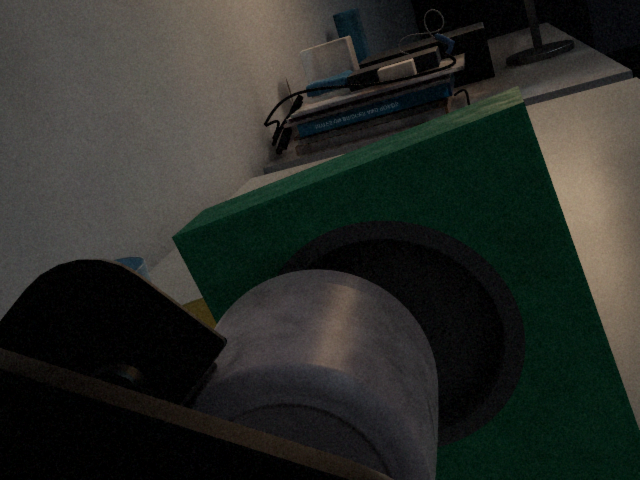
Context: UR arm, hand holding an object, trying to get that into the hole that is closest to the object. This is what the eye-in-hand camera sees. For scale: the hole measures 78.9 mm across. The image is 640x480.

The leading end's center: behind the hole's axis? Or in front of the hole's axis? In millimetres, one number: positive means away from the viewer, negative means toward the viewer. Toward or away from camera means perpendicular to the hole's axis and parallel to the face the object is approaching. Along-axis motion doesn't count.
6.9
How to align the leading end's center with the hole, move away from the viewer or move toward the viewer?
Toward
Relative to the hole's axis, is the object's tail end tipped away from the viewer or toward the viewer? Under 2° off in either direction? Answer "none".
Toward
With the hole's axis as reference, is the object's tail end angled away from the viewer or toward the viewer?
Toward
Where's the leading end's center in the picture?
[317, 386]
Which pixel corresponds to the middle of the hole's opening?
[388, 343]
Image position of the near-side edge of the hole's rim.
[422, 244]
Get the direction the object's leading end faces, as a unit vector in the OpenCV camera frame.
[0.06, -0.07, 1.00]
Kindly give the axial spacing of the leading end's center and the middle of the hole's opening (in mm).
27.8 mm
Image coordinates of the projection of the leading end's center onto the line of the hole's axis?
[377, 387]
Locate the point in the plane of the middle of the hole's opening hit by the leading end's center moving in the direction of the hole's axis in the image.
[334, 343]
